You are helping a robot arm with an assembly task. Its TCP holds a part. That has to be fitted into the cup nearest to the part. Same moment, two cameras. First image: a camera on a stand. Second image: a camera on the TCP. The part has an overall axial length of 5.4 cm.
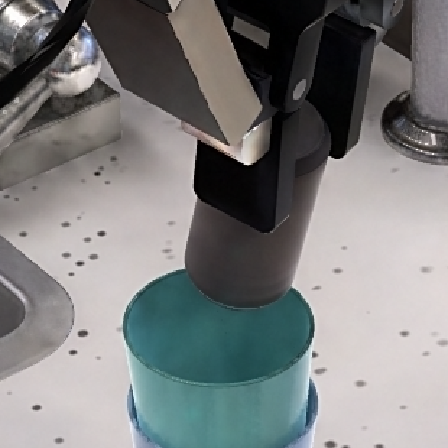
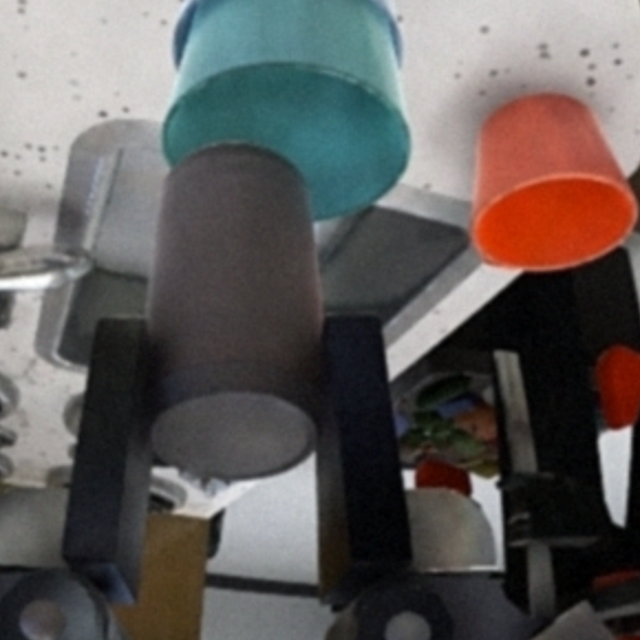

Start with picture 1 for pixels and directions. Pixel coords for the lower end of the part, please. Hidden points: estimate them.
(237, 274)
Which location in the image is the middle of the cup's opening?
(219, 324)
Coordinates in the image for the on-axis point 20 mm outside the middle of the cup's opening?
(218, 260)
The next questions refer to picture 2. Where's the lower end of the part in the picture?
(234, 191)
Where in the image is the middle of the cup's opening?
(285, 151)
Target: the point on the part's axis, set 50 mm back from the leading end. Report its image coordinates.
(234, 418)
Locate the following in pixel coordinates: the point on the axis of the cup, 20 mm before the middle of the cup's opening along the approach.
(281, 239)
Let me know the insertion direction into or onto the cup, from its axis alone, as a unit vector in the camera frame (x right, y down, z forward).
[0.07, -0.82, 0.57]
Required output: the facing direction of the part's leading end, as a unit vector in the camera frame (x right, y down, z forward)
[-0.01, -0.66, 0.75]
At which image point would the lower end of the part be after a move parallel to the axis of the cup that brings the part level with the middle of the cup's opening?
(238, 151)
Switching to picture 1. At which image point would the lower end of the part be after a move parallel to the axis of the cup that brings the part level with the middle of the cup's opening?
(237, 304)
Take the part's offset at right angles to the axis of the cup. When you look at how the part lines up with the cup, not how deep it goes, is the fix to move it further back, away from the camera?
No
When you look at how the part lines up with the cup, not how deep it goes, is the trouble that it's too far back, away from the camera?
Yes
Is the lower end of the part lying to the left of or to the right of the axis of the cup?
right
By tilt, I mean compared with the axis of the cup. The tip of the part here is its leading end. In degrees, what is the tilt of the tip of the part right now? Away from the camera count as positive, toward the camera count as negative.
+12°
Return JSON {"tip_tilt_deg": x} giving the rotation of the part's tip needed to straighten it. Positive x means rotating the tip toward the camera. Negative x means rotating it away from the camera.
{"tip_tilt_deg": 12}
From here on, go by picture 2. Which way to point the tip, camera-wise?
Toward the camera.
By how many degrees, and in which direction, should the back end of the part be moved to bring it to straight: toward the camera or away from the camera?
14°, away from the camera
